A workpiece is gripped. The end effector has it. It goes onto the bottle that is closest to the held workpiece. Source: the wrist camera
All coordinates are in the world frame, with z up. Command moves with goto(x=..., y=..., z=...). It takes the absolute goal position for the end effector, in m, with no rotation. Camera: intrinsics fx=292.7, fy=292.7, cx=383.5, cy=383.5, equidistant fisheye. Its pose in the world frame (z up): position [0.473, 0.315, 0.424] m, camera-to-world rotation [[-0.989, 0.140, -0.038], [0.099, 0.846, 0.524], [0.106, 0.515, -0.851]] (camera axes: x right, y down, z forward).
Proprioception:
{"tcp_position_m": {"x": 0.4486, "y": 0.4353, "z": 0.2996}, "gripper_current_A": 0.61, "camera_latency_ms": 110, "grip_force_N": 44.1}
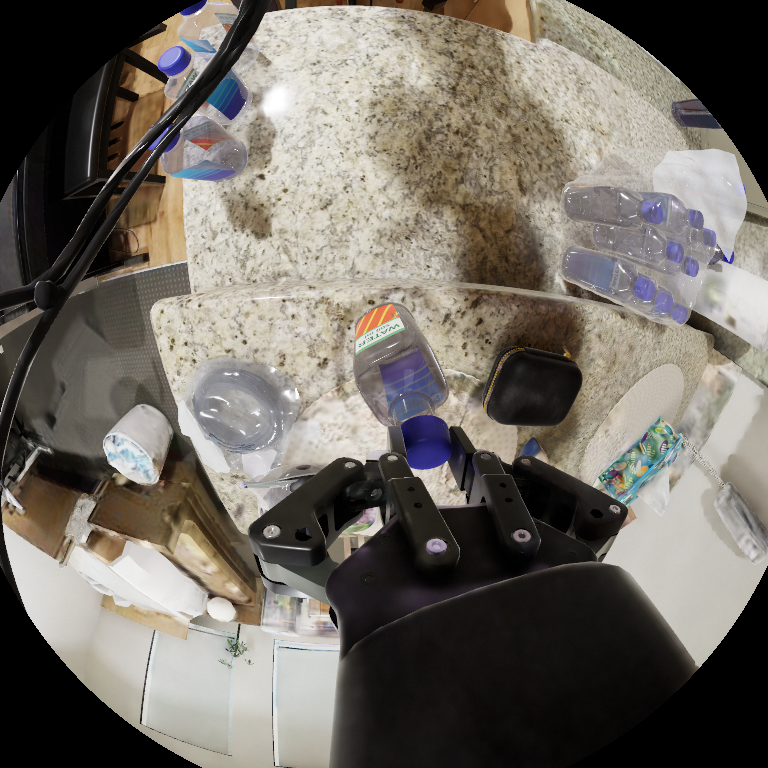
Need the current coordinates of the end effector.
{"x": 0.4486, "y": 0.4353, "z": 0.2996}
